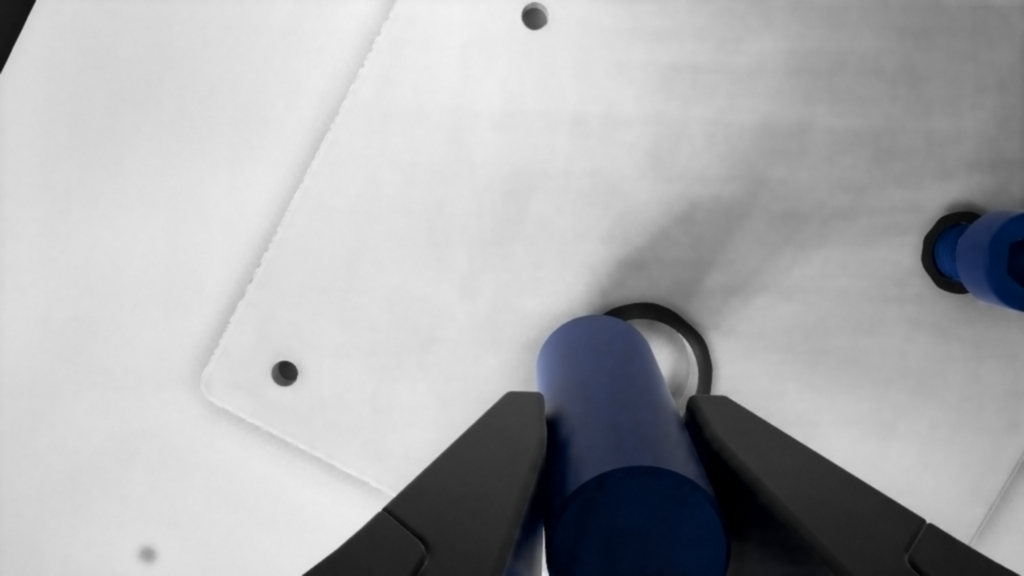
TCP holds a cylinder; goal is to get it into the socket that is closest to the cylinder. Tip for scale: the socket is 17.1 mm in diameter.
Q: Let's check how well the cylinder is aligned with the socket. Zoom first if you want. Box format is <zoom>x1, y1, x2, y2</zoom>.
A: <zoom>430, 150, 830, 550</zoom>
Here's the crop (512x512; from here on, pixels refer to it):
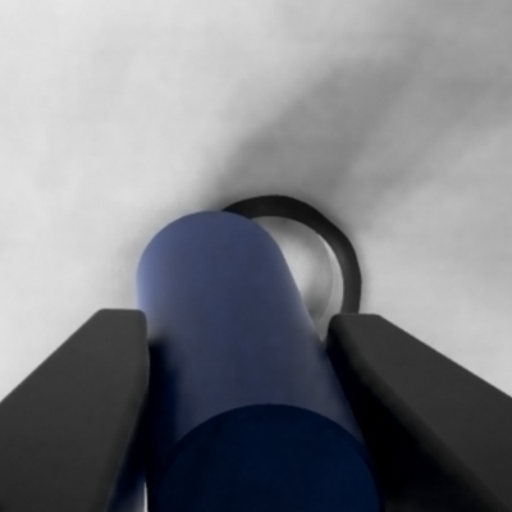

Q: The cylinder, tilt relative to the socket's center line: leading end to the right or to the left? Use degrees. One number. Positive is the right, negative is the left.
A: 1

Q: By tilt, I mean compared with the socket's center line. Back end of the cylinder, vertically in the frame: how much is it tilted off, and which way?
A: 8°, down

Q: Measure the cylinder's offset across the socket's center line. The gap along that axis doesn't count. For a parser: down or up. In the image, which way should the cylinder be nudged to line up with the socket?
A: down

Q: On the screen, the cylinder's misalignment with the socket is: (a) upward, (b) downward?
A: (a) upward
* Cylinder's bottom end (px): (211, 283)
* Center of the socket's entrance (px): (268, 291)
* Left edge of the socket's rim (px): (192, 291)
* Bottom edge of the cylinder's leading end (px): (210, 355)
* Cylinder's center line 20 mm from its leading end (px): (228, 354)
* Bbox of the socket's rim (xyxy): [192, 216, 344, 366]
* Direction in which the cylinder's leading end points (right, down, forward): [0.01, -0.24, 0.97]
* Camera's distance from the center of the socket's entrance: 14.5 cm

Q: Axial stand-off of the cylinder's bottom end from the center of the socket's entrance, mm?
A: Hard to tell from nearly end-on: roughly 0 to 12 mm. A side view would settle it.
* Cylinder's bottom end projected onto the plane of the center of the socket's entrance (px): (204, 269)
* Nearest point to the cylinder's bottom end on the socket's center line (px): (280, 307)
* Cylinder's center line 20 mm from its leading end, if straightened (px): (232, 324)
